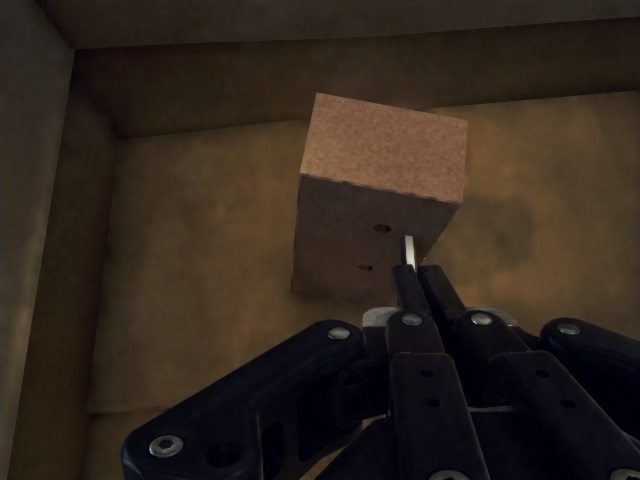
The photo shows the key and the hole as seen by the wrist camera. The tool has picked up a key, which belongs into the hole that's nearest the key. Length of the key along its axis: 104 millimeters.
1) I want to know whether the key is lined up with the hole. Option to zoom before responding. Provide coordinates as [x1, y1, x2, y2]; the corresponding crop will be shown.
[340, 190, 460, 310]
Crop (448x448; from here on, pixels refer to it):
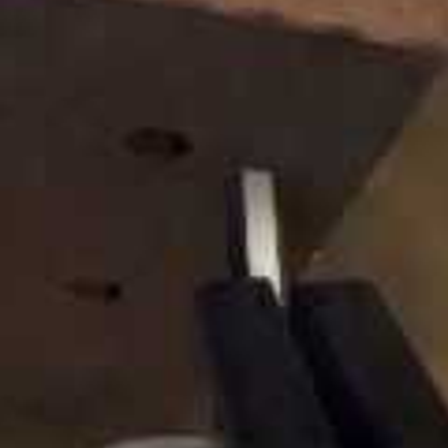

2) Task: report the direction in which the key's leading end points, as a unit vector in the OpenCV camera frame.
[0.04, -0.80, 0.60]

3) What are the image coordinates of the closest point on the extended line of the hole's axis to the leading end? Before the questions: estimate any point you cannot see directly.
(154, 167)

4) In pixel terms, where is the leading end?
(251, 183)

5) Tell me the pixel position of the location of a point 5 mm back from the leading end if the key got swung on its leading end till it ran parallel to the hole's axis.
(246, 229)

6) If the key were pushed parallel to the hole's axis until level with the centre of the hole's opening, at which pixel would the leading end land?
(254, 159)

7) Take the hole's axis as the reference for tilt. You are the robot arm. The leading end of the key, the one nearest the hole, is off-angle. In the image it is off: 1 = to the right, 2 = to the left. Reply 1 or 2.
2

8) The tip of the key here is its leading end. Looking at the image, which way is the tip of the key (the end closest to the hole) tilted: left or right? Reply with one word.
left

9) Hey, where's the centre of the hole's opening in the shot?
(157, 143)

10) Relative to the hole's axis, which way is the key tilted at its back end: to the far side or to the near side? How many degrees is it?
12.1 deg to the near side

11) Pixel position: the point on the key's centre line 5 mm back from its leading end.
(254, 224)

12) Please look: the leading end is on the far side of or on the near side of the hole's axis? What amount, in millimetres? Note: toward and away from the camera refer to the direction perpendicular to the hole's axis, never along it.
1.0 mm to the far side
